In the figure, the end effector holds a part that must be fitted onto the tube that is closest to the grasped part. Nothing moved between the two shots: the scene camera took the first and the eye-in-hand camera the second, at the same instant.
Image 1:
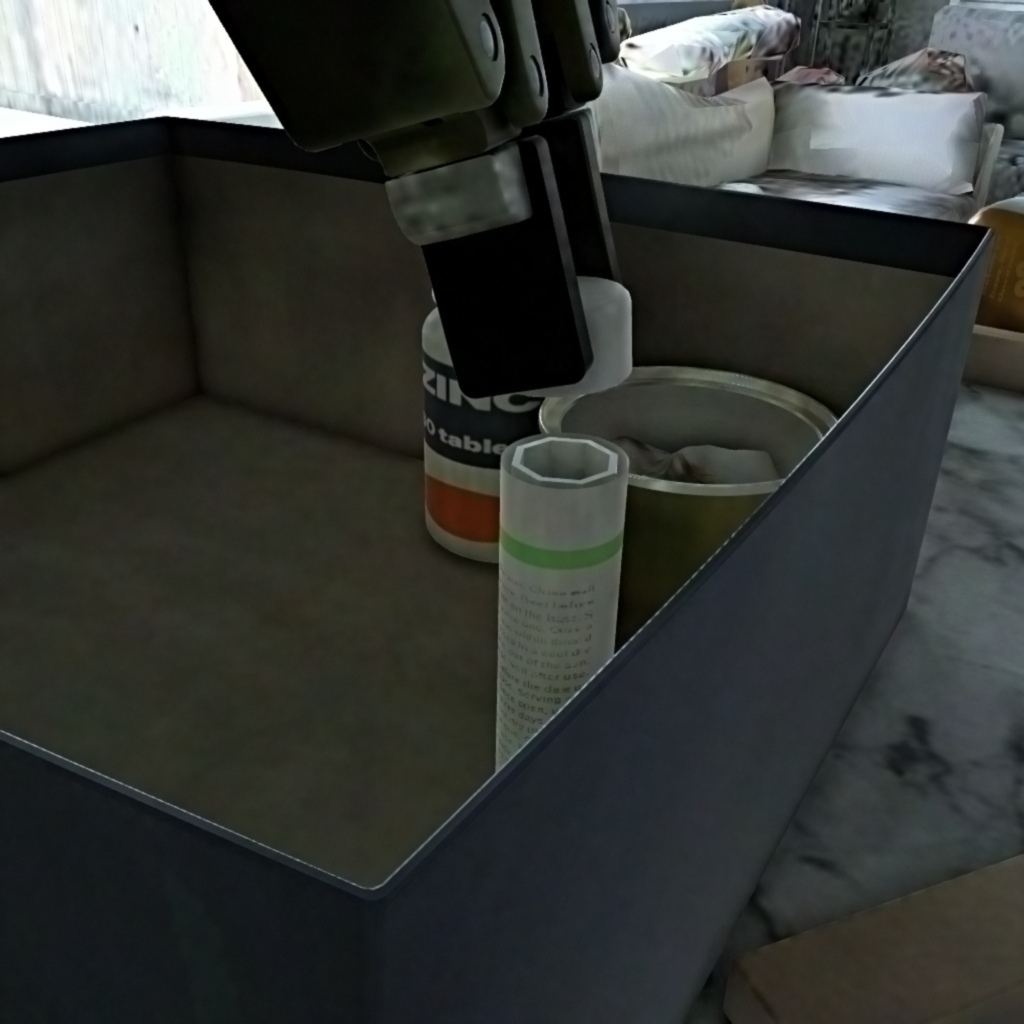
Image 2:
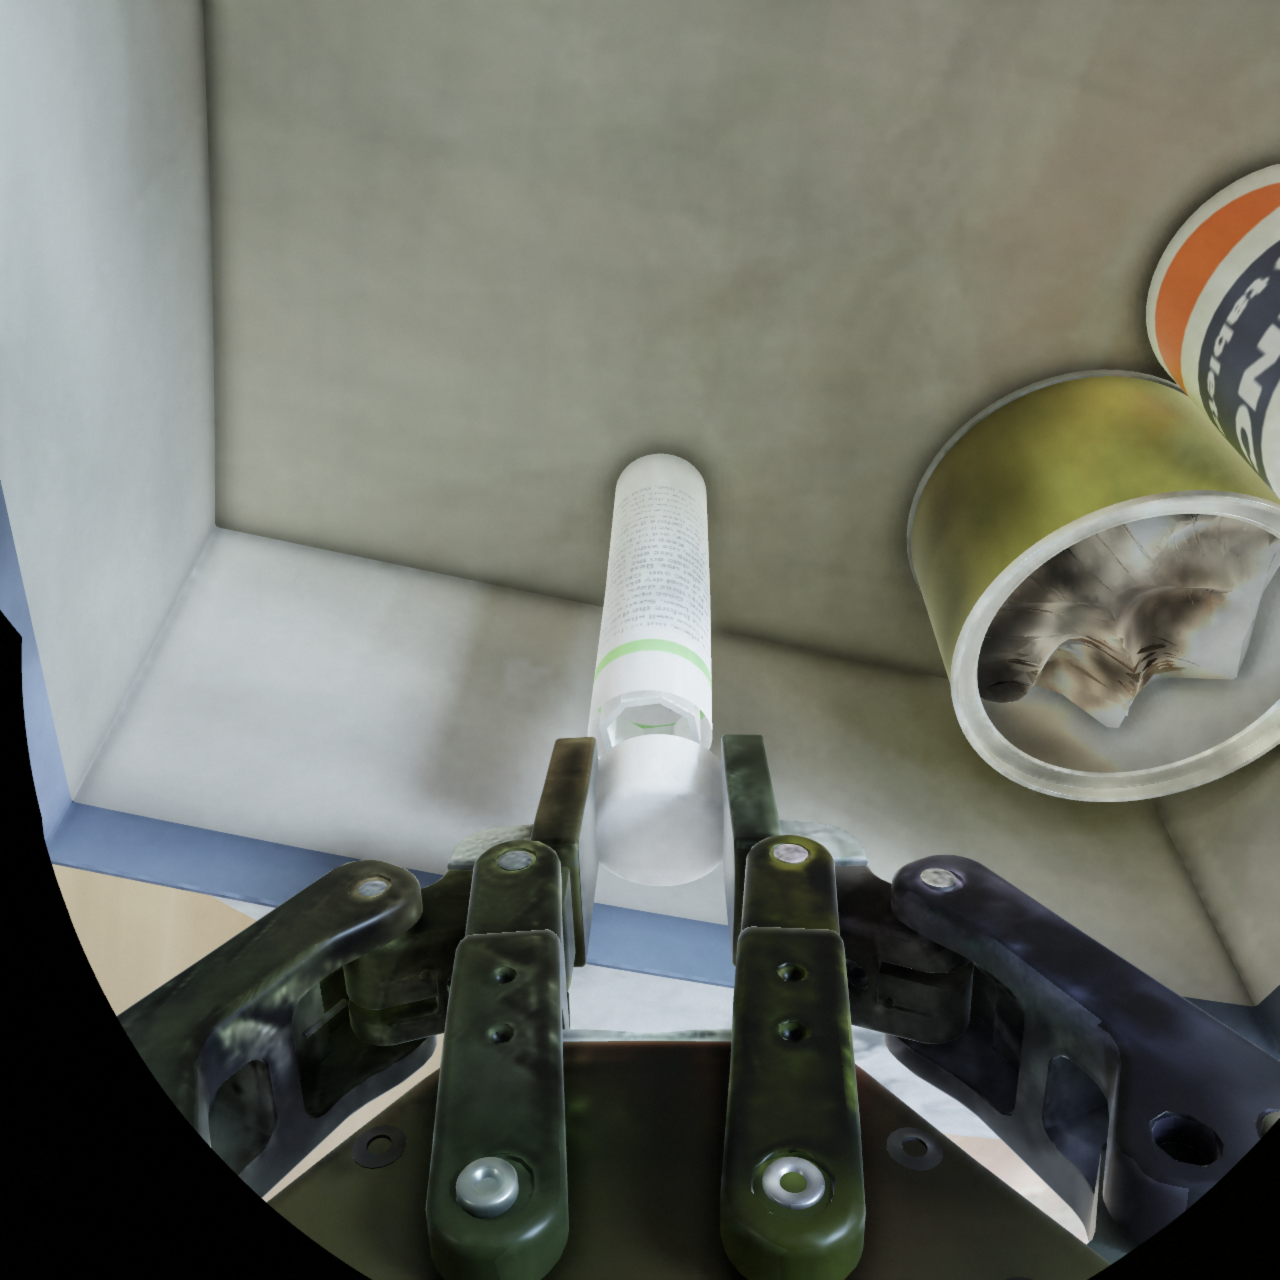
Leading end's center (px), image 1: (563, 371)
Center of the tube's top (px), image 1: (565, 459)
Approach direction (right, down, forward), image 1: [-0.02, 0.88, 0.47]
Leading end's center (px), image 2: (660, 786)
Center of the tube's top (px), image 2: (649, 736)
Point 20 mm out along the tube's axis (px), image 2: (647, 812)
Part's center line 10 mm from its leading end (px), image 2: (659, 824)
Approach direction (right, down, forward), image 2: [0.03, -0.60, 0.80]
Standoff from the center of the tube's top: 15.3 mm
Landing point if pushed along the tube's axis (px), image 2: (661, 729)
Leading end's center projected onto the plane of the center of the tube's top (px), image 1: (559, 452)
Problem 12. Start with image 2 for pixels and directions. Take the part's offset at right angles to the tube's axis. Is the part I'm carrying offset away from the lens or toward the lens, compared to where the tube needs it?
It's offset toward the lens.
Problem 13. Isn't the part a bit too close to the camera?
Yes
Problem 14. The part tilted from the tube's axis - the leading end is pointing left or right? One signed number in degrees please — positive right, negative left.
1
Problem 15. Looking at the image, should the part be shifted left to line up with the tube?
Yes
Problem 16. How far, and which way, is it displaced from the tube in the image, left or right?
2.3 mm right
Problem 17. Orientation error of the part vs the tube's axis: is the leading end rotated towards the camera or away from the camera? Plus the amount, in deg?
Away, 5 degrees
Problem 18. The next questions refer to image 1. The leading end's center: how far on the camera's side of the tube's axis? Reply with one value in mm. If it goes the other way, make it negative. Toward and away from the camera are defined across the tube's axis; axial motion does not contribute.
-2.7
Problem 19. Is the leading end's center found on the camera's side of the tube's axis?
No
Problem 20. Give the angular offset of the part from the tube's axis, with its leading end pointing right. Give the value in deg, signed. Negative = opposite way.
5
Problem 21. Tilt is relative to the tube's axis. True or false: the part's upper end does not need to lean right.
false
